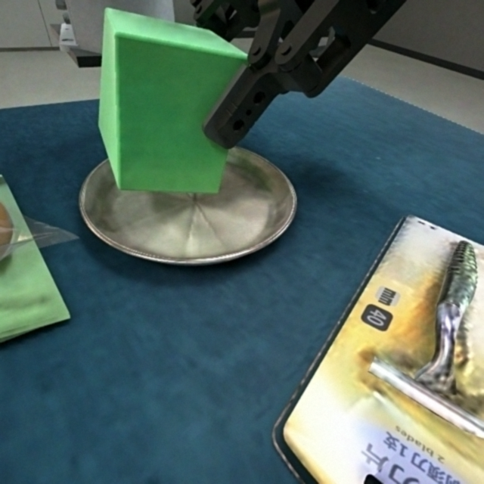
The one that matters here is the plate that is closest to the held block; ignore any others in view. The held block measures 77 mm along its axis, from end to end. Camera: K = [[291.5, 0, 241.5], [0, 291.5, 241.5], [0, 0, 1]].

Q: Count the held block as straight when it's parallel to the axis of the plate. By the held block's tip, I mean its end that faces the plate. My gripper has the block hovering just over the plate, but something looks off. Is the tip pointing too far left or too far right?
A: Too far left.
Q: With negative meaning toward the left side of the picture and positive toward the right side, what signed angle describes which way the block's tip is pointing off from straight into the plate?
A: -15°
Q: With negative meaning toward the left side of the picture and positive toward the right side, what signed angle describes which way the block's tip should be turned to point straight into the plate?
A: +15°
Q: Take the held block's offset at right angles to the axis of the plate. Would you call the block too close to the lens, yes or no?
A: No
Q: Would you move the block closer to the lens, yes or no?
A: Yes
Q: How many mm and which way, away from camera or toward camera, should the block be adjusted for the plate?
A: 12.2 mm toward the camera.
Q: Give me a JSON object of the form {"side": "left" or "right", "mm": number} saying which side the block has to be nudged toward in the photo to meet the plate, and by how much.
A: {"side": "right", "mm": 22.6}
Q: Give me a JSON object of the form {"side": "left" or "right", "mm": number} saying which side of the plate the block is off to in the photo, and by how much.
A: {"side": "left", "mm": 22.6}
